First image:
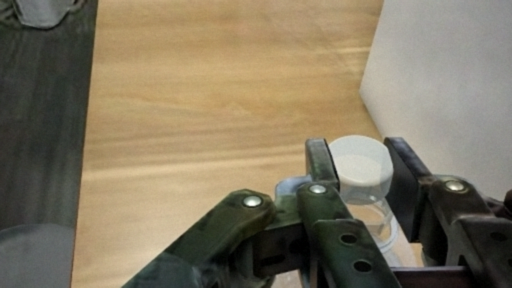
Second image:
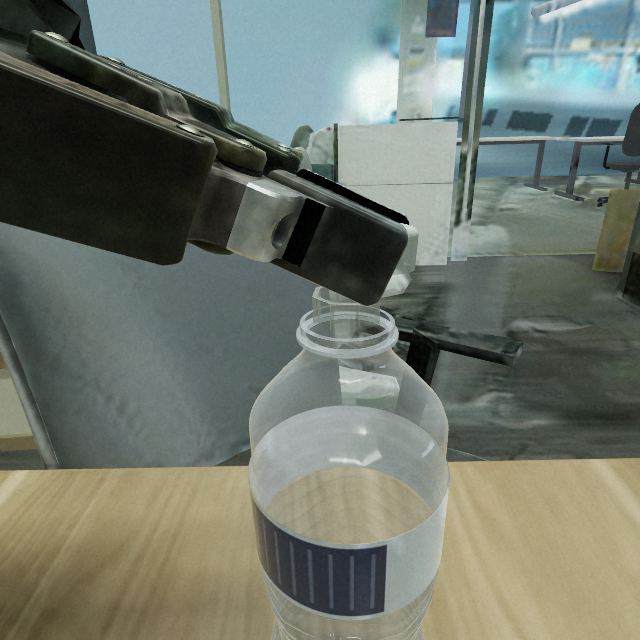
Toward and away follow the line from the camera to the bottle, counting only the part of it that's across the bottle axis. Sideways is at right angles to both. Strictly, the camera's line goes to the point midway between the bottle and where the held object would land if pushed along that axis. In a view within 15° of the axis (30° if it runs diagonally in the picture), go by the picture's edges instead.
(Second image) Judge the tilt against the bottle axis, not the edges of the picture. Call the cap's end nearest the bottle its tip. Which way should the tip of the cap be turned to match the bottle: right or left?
Right
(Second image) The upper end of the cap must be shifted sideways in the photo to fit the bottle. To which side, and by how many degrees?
Left, 4°
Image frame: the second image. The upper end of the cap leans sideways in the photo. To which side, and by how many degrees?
Right, 4°
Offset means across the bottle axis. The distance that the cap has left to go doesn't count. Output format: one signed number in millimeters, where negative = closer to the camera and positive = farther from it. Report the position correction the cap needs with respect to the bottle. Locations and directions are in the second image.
-4.6
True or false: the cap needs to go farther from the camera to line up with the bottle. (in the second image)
False
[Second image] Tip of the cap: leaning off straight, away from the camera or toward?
Toward
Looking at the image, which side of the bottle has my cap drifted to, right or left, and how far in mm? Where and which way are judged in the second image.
Right, 6.5 mm
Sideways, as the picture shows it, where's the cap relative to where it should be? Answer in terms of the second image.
Too far right
